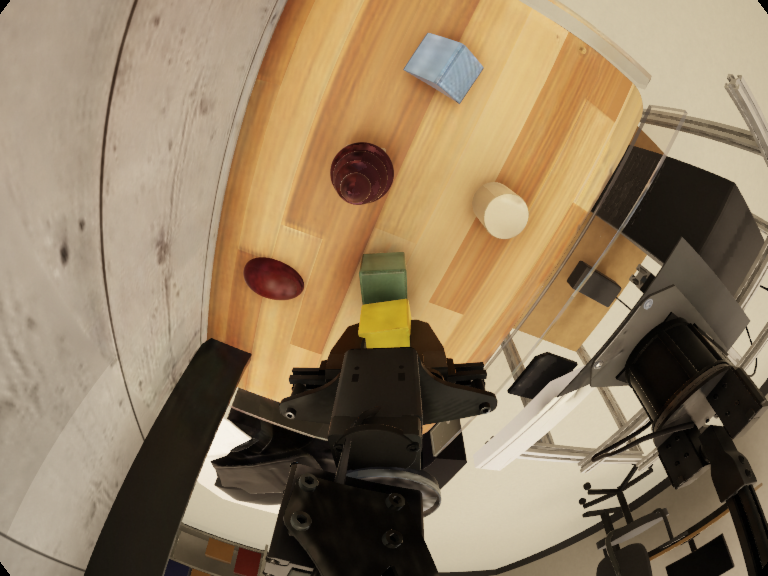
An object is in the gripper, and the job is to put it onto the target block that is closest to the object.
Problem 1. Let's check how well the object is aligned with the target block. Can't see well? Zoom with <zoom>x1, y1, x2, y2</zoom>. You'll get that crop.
<zoom>310, 230, 470, 390</zoom>
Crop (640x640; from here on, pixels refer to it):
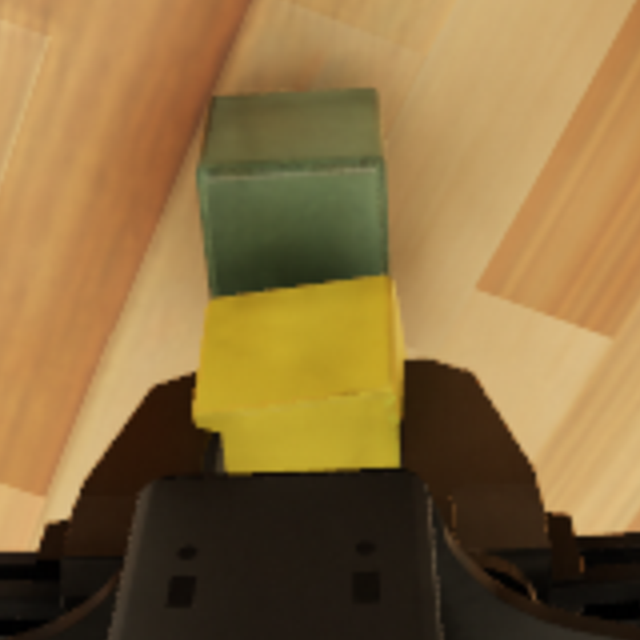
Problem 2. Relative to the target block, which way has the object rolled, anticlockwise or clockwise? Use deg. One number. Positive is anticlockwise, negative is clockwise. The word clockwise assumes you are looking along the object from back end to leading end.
+7
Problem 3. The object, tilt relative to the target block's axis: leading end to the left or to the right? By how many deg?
0°
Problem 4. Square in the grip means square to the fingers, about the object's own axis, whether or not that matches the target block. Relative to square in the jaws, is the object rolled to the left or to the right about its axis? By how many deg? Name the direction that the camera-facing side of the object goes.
Left, 7°
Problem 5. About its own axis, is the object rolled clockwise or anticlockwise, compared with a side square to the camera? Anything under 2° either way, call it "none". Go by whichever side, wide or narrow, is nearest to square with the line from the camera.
Anticlockwise
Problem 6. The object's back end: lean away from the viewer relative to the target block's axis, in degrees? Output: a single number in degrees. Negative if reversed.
+1
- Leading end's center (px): (314, 358)
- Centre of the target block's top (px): (302, 329)
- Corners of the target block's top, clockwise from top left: (193, 171), (386, 161), (395, 464), (229, 470)
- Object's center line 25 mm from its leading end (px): (312, 462)
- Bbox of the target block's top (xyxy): [193, 161, 395, 470]
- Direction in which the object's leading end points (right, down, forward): [0.02, -0.52, 0.85]
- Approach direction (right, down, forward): [0.02, -0.51, 0.86]
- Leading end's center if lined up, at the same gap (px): (301, 359)
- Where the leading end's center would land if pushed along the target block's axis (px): (315, 328)
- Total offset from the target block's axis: 2.2 mm
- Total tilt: 1°
